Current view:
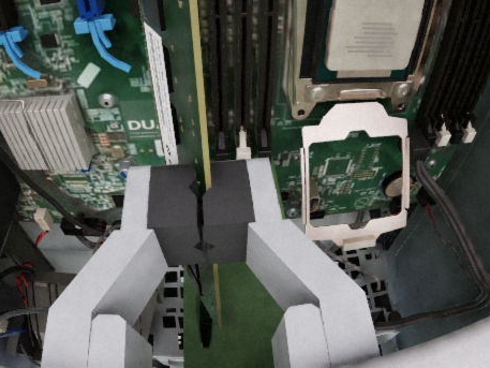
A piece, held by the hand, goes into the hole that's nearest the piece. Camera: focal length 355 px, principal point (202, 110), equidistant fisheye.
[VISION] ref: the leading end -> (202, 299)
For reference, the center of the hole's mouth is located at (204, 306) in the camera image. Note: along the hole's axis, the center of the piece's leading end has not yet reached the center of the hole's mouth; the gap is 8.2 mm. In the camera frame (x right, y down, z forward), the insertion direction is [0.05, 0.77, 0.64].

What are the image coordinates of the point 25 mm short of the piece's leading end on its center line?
(197, 266)

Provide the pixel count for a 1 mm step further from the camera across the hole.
2.3

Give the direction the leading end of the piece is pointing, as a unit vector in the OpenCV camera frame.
[0.07, 0.84, 0.54]

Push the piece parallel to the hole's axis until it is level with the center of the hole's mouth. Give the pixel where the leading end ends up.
(204, 306)

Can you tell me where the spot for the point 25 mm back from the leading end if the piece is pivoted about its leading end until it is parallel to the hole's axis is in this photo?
(198, 274)

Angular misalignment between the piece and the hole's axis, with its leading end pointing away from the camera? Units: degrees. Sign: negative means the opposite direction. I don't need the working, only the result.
-7

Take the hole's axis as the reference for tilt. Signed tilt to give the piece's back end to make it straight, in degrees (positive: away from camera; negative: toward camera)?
-7°

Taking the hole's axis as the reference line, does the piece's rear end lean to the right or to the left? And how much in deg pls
0 degrees

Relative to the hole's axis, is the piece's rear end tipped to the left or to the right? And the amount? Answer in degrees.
0 degrees

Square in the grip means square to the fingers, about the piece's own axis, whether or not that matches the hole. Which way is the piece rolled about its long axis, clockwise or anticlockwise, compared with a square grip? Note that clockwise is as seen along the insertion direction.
anticlockwise

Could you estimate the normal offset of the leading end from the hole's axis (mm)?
0.2
